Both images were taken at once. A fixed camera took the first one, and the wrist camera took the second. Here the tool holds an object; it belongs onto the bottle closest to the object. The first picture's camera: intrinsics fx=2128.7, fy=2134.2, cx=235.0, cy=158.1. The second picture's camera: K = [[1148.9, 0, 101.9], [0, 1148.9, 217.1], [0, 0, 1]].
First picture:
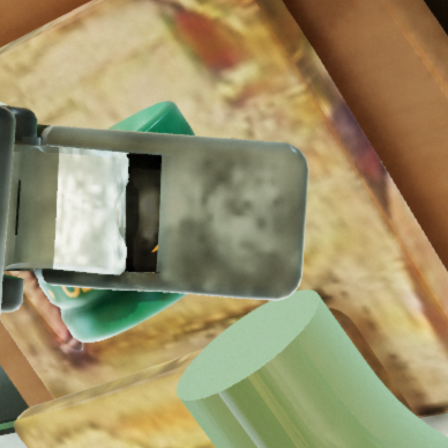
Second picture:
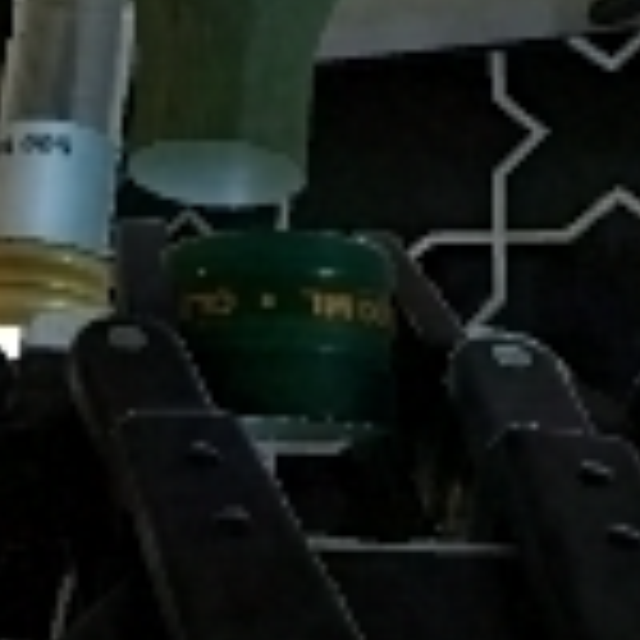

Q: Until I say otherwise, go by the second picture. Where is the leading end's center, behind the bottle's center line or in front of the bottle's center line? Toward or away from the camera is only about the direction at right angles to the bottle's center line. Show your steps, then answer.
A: The second picture: leading end at (274, 256), bottle at (215, 175)
The first picture: leading end at (167, 286), bottle at (247, 344)
Let g be the gap along the axis, d the offset away from the second picture's camera, and s the offset to the right in the second picture
s ≈ 8.9 mm
In the second picture it looks 10.2 mm out along the axis: 0.93 g + 0.37 d - 0.01 s = 10.2
In the first picture it looks -4.6 mm across the axis (right is positive): 0.96 d - 0.26 s = -4.6
Solving: g = 12.0 mm, d = -2.4 mm
Answer: in front

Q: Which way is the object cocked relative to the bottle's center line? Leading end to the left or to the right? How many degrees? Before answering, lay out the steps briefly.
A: Leading end at (274, 256)
20 mm back along its center line: (273, 406)
If it were straight, that would be at (263, 403)
The difference has a component of 10.2 px to the right
At about 7.83 px/mm, that's 10.2 / 7.83 = 1.3 mm
Its back end leans asin(1.3 / 20) = 4° that way, so its leading end points to the left
Answer: left, 4°

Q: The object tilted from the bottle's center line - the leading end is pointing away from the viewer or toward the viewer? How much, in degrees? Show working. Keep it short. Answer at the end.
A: If it were straight, the object would be seen about 72° from end-on
It's seen about 76° from end-on
Its back end leans 76 - 72 = 4° away from the viewer, so its leading end points toward the viewer
Answer: toward, 4°

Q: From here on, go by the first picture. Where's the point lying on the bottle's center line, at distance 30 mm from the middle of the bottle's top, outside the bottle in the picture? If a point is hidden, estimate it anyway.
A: (128, 180)

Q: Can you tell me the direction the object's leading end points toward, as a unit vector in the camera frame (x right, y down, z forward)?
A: [0.53, 0.84, 0.14]

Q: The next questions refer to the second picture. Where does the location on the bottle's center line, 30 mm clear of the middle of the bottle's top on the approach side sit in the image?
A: (196, 385)

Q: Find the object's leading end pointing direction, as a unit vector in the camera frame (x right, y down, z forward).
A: [0.04, -0.96, 0.26]

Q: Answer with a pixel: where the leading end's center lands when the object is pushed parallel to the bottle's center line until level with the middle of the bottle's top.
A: (279, 173)

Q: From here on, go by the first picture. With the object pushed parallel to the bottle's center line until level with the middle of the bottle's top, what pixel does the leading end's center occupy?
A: (213, 349)
